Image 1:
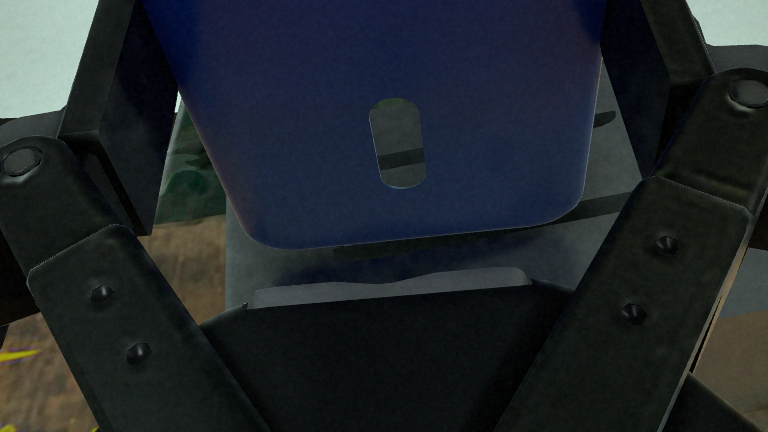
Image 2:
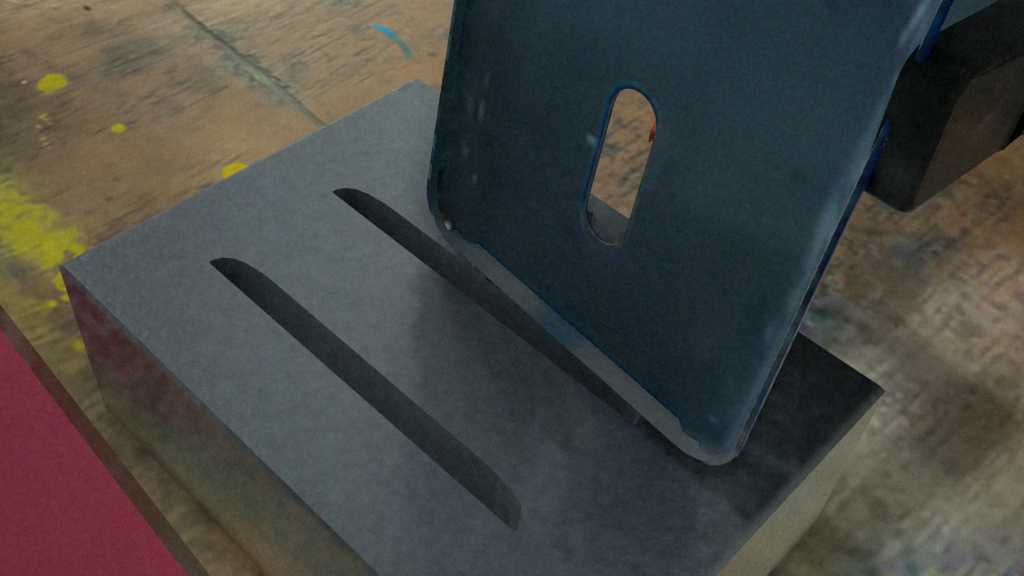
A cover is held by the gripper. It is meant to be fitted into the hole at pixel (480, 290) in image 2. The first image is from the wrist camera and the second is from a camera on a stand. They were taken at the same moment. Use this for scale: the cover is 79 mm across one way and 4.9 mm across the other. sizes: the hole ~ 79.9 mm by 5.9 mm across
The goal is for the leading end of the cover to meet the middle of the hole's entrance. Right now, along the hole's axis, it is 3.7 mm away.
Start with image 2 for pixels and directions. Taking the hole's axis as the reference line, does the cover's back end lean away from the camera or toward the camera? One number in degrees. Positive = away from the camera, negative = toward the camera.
6.6
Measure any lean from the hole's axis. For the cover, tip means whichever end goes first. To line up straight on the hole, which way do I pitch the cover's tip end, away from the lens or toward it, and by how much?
Away from the lens, 6.6°
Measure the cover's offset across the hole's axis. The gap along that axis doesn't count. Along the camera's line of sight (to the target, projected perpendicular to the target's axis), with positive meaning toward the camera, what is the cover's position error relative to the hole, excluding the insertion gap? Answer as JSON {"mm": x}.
{"mm": 12}
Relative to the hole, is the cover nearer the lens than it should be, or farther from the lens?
Nearer
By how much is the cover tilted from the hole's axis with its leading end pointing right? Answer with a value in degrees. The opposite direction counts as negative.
-4.8
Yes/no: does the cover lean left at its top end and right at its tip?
no
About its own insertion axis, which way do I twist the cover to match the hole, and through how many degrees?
Counterclockwise, through 5.9 degrees.
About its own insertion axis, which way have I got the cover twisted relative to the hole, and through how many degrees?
Clockwise, through 5.9 degrees.
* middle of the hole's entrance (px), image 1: (496, 226)
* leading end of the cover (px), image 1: (413, 234)
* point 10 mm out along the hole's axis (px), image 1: (494, 197)
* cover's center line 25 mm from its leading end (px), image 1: (403, 169)
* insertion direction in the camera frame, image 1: [0.14, 0.68, 0.72]
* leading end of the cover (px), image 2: (564, 335)
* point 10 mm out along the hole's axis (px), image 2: (483, 253)
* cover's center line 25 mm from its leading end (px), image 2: (595, 225)
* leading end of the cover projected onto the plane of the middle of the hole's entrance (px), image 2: (562, 348)
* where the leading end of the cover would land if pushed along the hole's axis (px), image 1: (415, 244)
